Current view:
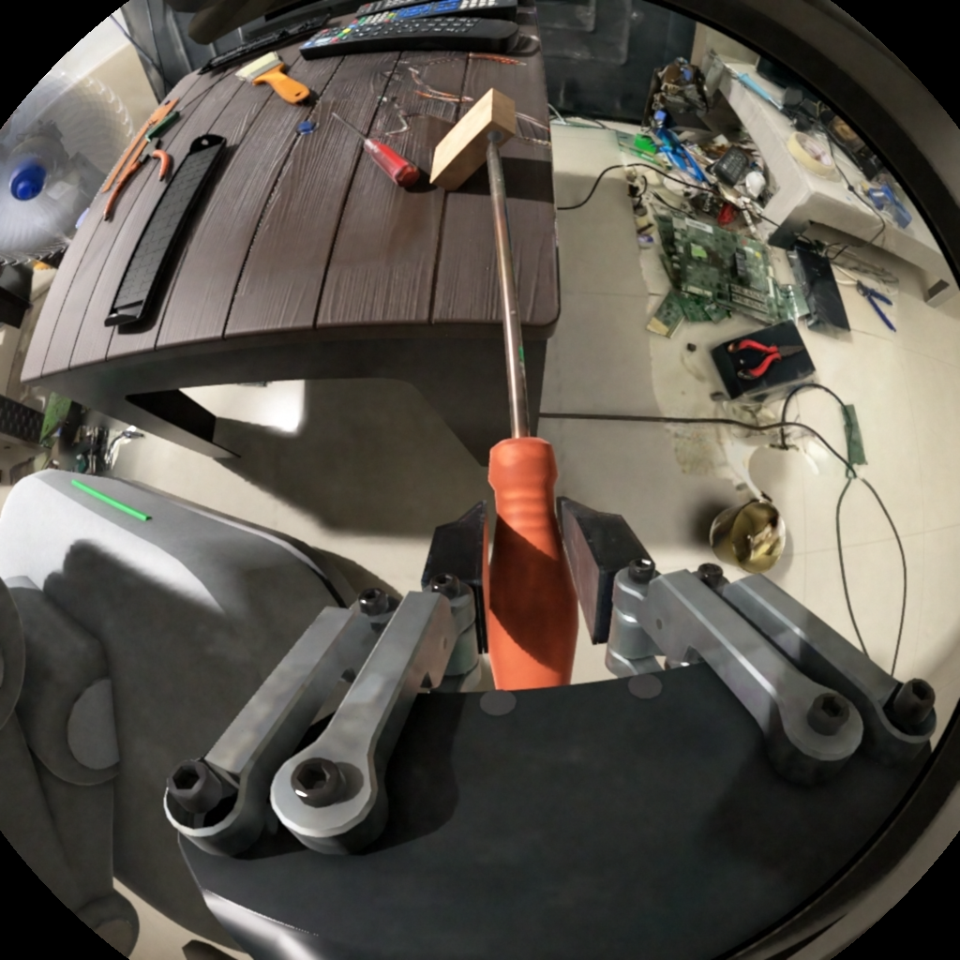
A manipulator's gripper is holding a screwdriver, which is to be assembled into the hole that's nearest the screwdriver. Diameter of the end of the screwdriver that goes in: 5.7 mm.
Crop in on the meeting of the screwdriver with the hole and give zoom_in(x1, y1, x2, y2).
zoom_in(450, 80, 550, 180)
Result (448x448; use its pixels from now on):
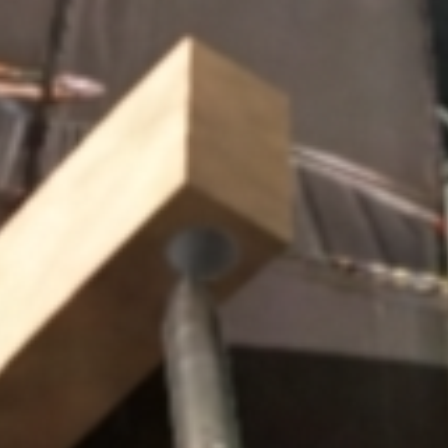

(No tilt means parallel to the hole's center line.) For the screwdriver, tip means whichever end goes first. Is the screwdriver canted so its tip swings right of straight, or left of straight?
Left

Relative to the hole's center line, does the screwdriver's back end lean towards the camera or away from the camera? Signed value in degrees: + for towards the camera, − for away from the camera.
-2
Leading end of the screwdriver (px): (186, 271)
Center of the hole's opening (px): (202, 252)
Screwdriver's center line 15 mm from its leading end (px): (197, 358)
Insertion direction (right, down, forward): [0.04, -0.99, 0.11]
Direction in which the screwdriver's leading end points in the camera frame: [-0.06, -1.00, 0.07]
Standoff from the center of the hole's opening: 3.0 mm
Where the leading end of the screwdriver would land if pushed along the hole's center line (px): (186, 255)
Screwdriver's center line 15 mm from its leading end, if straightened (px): (182, 354)
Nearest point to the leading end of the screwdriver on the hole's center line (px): (201, 267)
